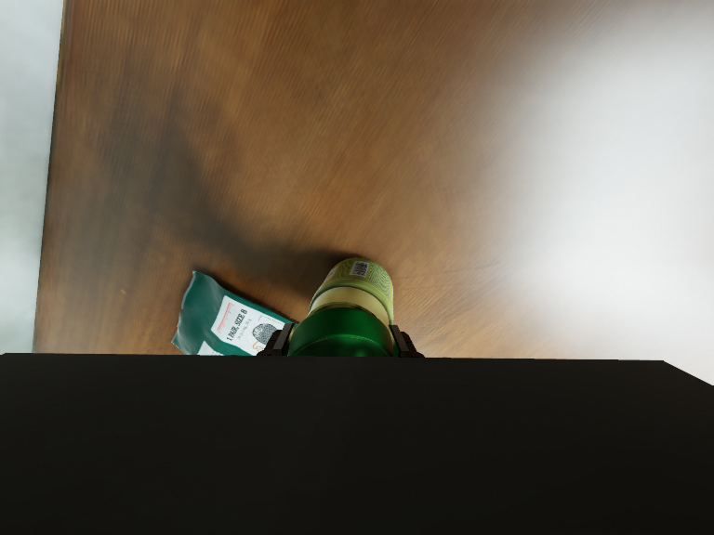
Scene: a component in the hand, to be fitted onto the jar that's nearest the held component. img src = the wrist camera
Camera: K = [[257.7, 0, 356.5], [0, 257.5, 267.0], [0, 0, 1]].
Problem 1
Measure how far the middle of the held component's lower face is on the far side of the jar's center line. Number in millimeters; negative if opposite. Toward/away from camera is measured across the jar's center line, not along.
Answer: -0.3

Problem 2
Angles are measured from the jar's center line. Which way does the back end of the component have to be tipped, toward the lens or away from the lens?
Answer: Toward the lens

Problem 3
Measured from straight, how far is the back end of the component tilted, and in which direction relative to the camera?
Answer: 2.7°, away from the camera

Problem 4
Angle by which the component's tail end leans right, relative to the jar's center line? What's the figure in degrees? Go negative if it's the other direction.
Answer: 11.9

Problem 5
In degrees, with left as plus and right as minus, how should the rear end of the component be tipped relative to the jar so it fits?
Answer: +11.9°

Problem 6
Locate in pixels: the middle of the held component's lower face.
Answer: (341, 347)

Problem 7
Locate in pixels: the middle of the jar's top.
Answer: (344, 338)

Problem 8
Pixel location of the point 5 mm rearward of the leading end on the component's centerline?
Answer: (341, 353)

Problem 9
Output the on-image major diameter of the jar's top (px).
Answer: 87 px

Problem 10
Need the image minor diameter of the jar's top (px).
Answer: 68 px

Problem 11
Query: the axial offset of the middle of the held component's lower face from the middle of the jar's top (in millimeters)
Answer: 9.3 mm

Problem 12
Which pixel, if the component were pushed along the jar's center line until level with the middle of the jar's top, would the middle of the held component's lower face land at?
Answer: (344, 338)

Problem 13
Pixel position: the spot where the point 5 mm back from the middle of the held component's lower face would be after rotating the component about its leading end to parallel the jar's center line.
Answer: (340, 352)

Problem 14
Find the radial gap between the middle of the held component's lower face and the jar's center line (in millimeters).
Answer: 0.3 mm
